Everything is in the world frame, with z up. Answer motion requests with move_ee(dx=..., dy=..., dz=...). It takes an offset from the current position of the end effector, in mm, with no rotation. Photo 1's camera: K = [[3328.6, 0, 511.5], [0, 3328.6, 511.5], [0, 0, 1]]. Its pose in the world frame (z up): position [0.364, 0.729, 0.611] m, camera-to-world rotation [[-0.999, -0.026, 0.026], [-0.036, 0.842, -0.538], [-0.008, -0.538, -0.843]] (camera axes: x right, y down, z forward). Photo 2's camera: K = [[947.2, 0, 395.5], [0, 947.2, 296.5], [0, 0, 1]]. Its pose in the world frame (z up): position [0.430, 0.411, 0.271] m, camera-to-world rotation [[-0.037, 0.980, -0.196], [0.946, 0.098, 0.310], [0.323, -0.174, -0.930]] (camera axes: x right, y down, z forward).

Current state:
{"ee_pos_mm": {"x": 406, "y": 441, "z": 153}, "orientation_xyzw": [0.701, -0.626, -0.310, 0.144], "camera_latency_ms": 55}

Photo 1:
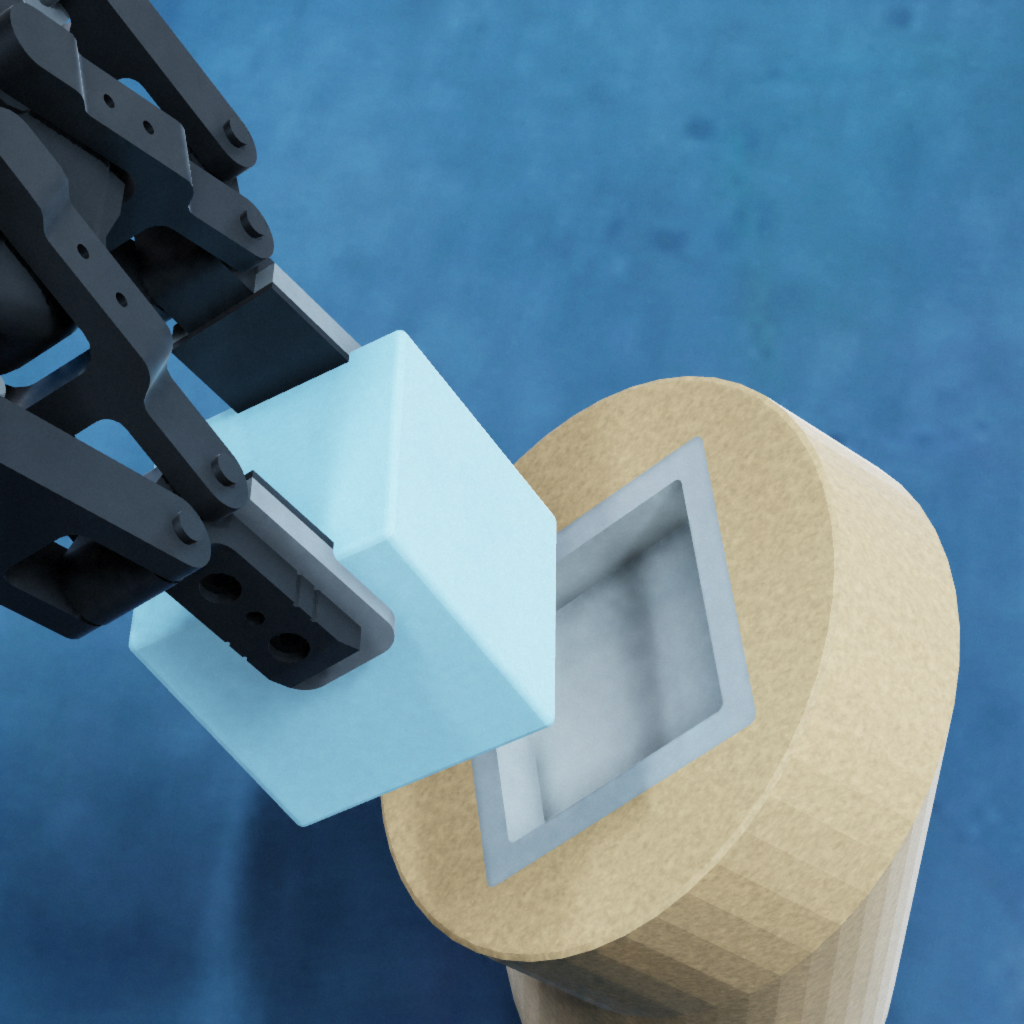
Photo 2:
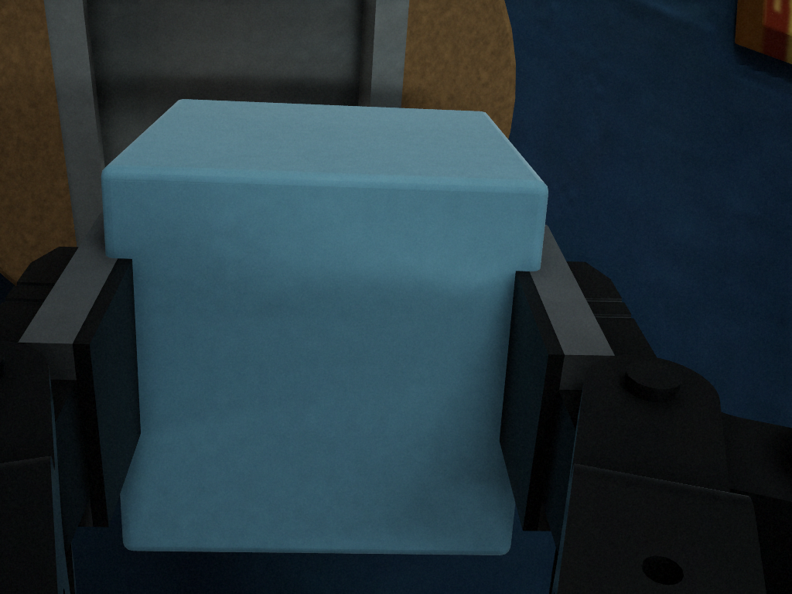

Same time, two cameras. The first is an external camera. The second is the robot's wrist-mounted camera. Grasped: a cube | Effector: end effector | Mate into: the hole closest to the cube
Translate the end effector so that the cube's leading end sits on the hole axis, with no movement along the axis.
move_ee(dx=-5, dy=-14, dz=5)
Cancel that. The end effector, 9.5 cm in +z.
move_ee(dx=0, dy=0, dz=95)
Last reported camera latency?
55 ms
